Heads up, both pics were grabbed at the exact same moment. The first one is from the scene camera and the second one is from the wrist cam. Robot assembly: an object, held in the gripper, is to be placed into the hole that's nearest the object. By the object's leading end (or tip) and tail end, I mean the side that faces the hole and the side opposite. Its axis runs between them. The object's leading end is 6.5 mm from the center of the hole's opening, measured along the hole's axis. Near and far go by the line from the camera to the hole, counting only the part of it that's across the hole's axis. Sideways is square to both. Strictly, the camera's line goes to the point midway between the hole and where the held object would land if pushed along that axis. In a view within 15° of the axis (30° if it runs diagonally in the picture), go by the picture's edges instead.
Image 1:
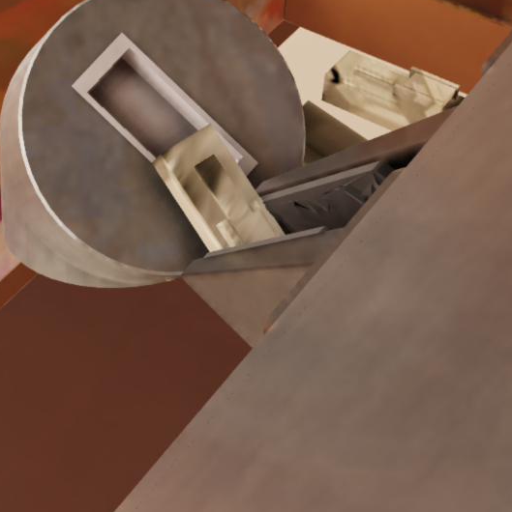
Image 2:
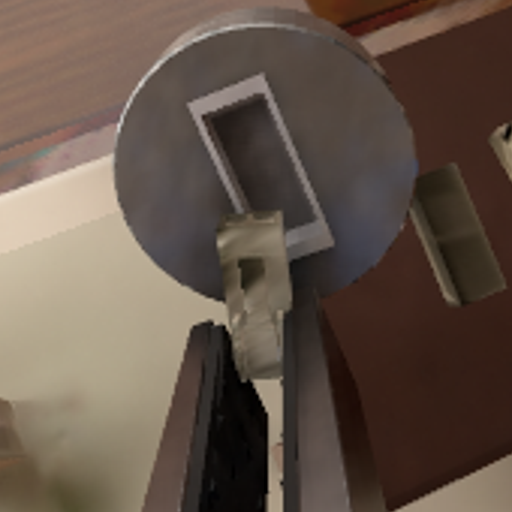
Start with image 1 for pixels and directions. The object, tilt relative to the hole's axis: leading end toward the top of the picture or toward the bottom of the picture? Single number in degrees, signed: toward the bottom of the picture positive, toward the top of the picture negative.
4.7

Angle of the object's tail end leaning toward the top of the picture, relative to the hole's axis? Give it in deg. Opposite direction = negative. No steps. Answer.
4.7

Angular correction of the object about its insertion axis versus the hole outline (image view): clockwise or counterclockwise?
counterclockwise

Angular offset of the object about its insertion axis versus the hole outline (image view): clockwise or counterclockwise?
clockwise

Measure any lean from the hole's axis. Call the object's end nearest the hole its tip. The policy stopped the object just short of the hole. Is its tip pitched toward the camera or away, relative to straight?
Its tip is pitched away from the camera.

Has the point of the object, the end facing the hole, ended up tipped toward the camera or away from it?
Away from it

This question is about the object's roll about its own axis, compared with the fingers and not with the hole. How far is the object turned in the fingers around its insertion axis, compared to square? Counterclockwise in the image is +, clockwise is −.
-14.9°

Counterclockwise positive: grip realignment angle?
+14.9°
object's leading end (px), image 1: (219, 213)
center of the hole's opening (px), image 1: (165, 124)
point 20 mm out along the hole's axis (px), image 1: (199, 103)
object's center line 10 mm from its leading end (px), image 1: (234, 202)
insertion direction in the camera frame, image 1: [-0.20, 0.21, 0.96]
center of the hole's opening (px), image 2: (263, 175)
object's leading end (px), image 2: (260, 285)
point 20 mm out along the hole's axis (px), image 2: (259, 221)
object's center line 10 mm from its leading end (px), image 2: (256, 310)
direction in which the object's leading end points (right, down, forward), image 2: [0.09, -0.23, 0.97]
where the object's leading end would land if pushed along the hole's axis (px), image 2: (261, 268)
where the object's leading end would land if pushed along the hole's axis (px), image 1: (207, 217)

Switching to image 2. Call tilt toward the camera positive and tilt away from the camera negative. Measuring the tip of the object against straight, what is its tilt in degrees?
-4.5°

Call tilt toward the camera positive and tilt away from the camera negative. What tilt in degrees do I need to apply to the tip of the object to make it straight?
+4.5°
